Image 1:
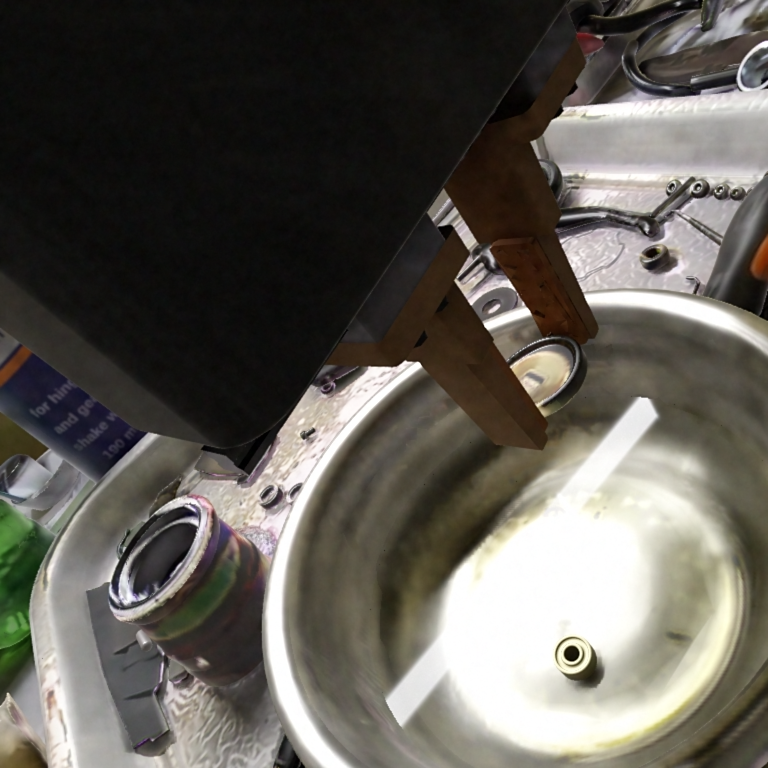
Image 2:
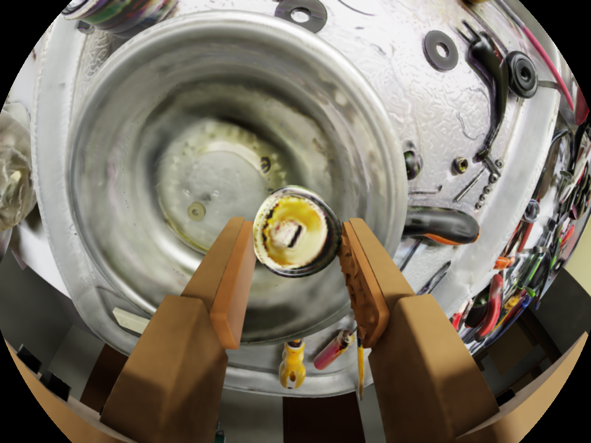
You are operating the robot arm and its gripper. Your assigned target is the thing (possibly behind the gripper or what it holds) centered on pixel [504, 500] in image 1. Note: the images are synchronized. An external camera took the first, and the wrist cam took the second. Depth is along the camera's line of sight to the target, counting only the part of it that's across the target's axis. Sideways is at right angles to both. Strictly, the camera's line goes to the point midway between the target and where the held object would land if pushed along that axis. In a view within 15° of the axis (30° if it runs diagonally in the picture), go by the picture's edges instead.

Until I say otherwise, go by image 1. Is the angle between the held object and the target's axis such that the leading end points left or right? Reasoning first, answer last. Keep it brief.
Leading end at (538, 385)
10 mm back along its center line: (517, 360)
If it were straight, that would be at (522, 359)
The difference has a component of 4.3 px left
At about 4.07 px/mm, that's 4.3 / 4.07 = 1.1 mm
Its back end leans asin(1.1 / 10) = 6° that way, so its leading end points right
Final answer: Right
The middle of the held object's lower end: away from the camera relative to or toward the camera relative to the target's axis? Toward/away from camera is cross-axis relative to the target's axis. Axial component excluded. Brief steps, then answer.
Image 1: leading end at (538, 385), target at (504, 500)
Image 2: leading end at (294, 231), target at (198, 236)
Let g be the gap along the axis, d the offset away from image 1's camera, and s the offset to the right in image 1
s ≈ 22.6 mm
In image 1 it looks 17.6 mm out along the axis: 0.68 g + 0.73 d - 0.08 s = 17.6
In image 2 it looks -16.0 mm out along the axis: 0.63 g - 0.78 d = -16.0
Solving: g = 3.5 mm, d = 23.3 mm
Final answer: Away
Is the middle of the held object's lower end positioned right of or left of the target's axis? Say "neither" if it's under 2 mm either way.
Right
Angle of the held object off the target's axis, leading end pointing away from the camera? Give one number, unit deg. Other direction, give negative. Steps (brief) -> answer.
Leading end at (538, 385)
10 mm back along its center line: (517, 360)
If it were straight, that would be at (522, 359)
The difference has a component of 2.4 px away from the camera
At about 2.49 px/mm, that's 2.4 / 2.49 = 1.0 mm
Its back end leans asin(1.0 / 10) = 6° that way, so its leading end points toward the camera
Final answer: -6
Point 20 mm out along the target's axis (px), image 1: (465, 449)
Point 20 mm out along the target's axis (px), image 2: (175, 275)
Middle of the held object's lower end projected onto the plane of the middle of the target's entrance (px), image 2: (293, 225)
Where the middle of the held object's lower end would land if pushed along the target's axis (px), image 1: (543, 394)
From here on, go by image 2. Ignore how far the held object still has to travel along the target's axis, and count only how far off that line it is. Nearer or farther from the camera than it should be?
nearer
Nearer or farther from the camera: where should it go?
farther
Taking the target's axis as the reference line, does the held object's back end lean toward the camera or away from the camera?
Toward
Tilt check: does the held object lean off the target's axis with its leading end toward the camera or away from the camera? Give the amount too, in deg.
Away, 7 degrees
